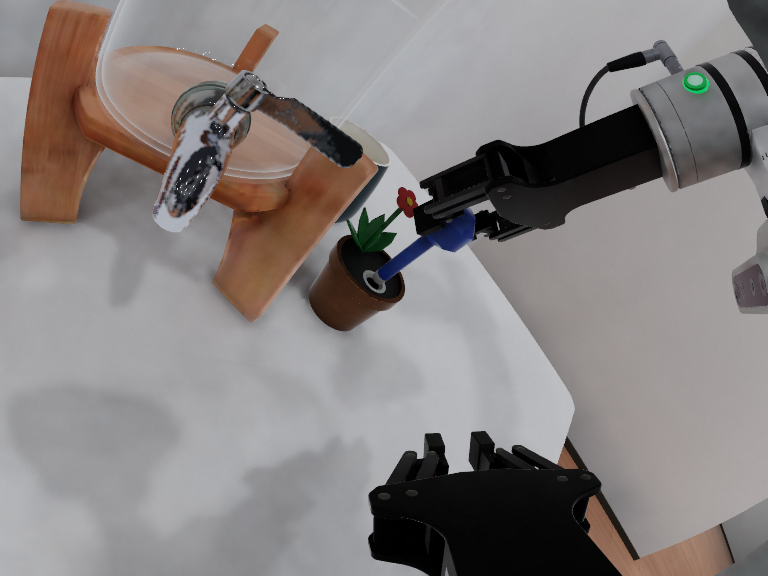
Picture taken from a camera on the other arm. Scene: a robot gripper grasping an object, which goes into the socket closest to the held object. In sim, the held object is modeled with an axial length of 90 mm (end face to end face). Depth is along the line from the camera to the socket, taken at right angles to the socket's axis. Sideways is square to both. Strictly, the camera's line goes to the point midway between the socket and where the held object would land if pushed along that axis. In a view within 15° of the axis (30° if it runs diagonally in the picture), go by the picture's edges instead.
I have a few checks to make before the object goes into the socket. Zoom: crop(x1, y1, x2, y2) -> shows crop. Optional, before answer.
crop(330, 220, 430, 320)
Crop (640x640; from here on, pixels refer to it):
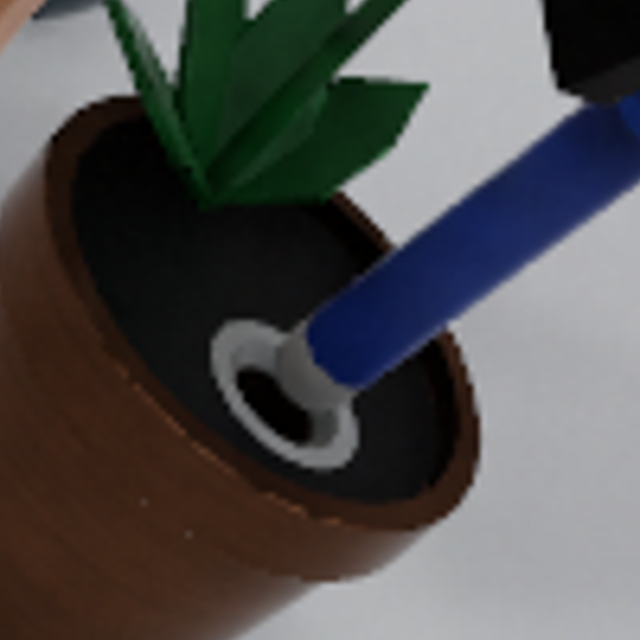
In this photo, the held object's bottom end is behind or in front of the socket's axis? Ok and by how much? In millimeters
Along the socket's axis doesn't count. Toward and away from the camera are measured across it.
0.2 mm in front
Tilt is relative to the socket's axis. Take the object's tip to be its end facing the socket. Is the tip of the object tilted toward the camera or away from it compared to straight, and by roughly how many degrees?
Away from the camera, 5°
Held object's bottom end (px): [300, 379]
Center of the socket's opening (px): [285, 394]
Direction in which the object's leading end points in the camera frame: [-0.65, 0.48, 0.59]
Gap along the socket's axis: 3.1 mm
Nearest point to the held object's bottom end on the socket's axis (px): [301, 379]
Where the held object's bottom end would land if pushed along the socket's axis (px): [284, 394]
